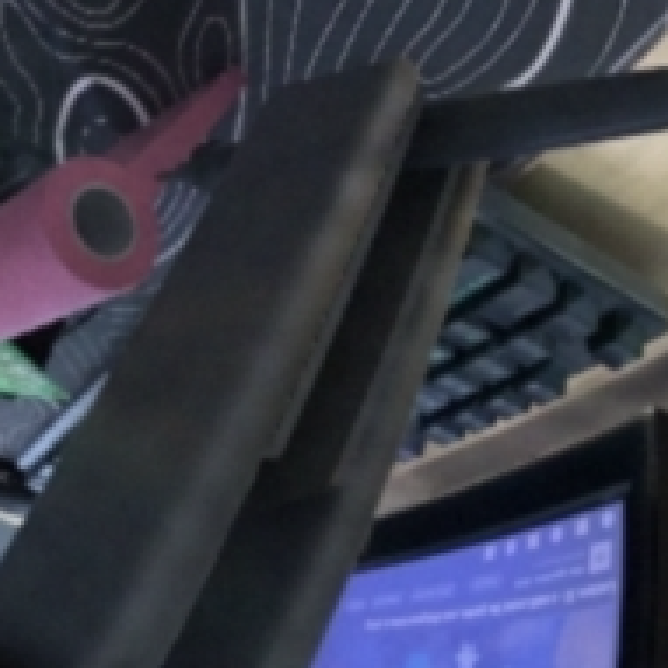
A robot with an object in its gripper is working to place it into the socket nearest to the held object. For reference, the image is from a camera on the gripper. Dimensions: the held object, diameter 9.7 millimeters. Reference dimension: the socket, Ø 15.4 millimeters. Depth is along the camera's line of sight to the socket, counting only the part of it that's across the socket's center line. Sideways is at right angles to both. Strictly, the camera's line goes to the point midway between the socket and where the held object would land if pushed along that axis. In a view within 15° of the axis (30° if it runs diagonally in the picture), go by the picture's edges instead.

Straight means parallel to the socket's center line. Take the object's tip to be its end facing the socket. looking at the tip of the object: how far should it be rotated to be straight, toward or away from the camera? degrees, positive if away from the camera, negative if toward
-12°

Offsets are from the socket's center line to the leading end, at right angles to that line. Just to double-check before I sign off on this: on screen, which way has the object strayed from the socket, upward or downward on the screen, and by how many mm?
Upward, 3 mm

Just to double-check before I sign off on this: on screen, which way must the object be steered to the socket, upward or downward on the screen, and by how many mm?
Downward, 3 mm

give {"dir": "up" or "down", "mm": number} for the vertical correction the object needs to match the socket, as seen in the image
{"dir": "down", "mm": 3}

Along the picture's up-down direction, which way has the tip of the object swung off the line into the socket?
Upward

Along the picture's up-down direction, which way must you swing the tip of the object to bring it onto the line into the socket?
Downward
